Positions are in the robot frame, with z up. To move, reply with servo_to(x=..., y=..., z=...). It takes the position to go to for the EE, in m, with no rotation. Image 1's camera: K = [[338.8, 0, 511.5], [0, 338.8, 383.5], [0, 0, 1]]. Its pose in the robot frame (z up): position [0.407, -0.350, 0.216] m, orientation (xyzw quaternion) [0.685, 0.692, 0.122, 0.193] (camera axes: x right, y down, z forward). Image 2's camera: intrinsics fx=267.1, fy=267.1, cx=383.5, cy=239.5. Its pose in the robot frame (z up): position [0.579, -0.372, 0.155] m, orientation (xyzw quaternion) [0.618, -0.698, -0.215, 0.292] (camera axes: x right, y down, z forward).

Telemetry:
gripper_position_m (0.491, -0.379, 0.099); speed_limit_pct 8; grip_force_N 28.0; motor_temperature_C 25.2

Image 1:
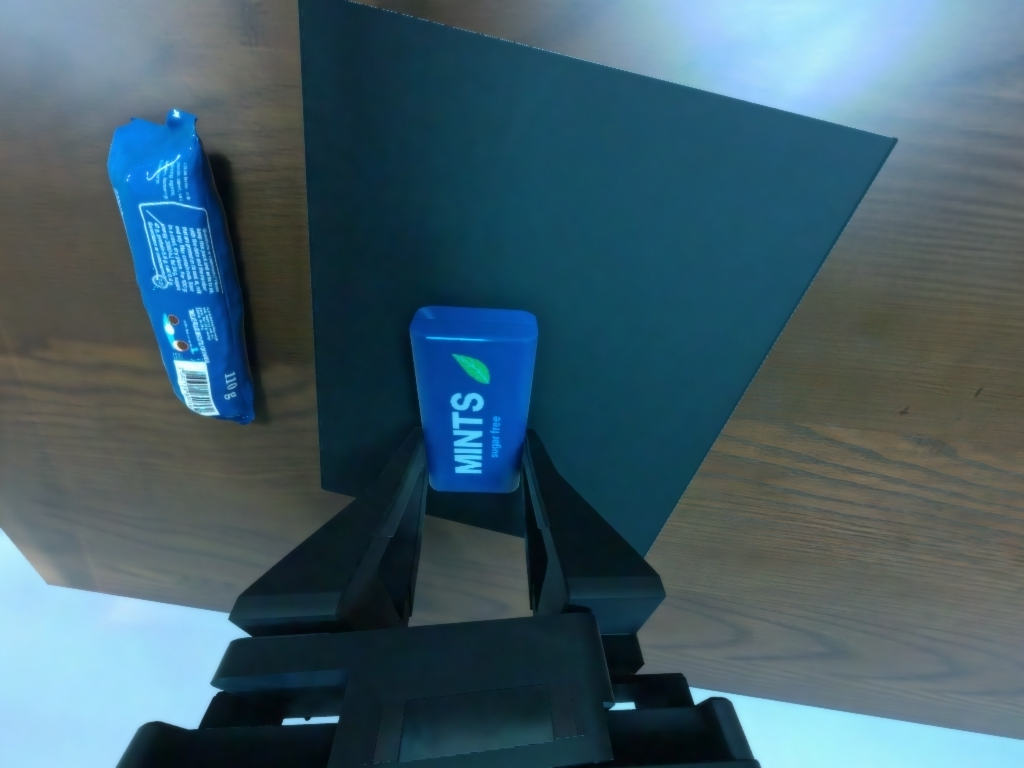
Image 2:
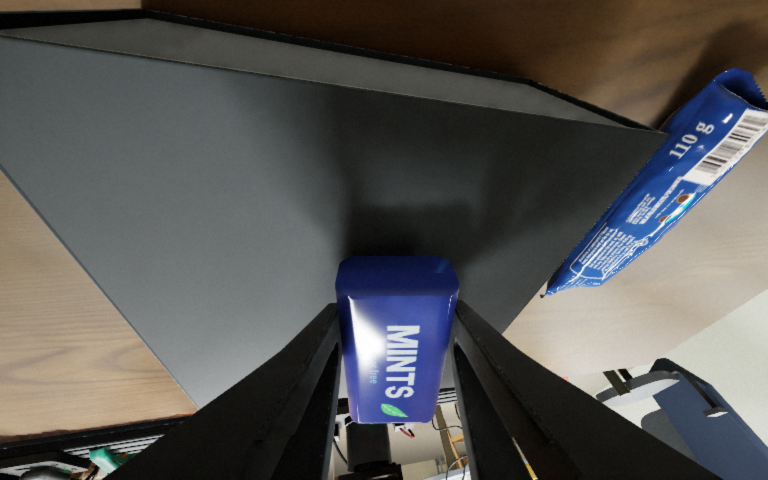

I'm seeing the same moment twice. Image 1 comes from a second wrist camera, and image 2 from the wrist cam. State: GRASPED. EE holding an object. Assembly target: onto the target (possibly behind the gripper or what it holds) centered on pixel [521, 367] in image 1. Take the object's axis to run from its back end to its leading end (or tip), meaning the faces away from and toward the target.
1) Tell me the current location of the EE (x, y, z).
(0.491, -0.379, 0.099)
